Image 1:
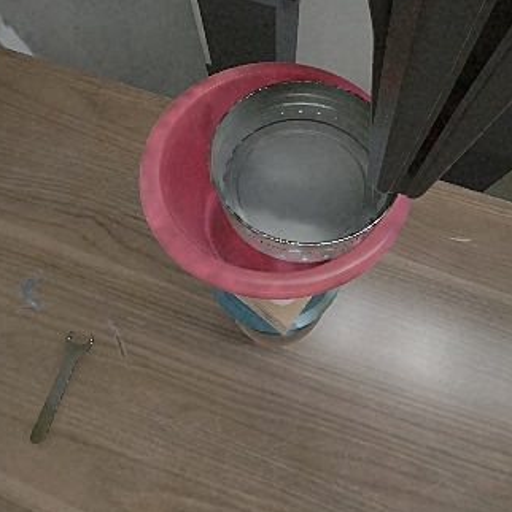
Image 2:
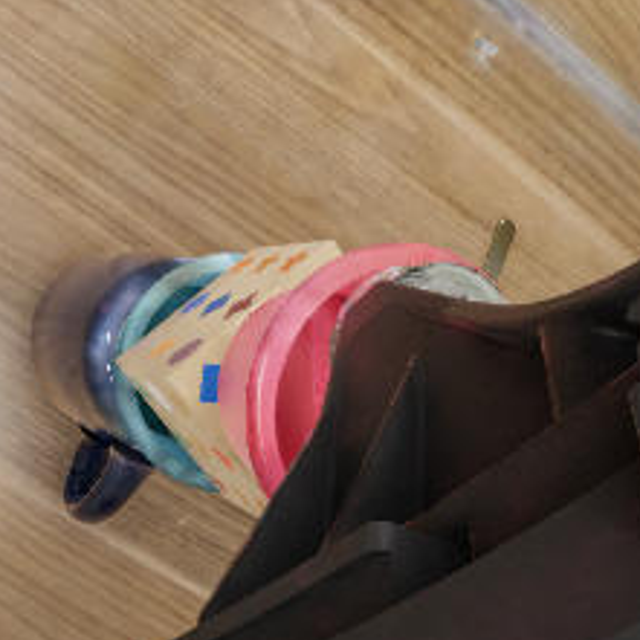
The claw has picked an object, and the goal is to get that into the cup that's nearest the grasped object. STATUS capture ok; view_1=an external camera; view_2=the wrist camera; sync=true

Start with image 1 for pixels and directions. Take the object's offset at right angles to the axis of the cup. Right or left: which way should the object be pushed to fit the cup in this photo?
It should be pushed to the left.
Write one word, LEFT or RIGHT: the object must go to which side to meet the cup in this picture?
LEFT
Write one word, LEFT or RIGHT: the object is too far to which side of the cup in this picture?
RIGHT
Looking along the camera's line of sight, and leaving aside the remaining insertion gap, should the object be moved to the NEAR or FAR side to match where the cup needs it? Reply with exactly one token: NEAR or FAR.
FAR
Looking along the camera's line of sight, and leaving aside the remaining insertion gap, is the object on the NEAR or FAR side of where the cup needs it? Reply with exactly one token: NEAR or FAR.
NEAR
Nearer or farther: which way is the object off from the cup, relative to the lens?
Nearer
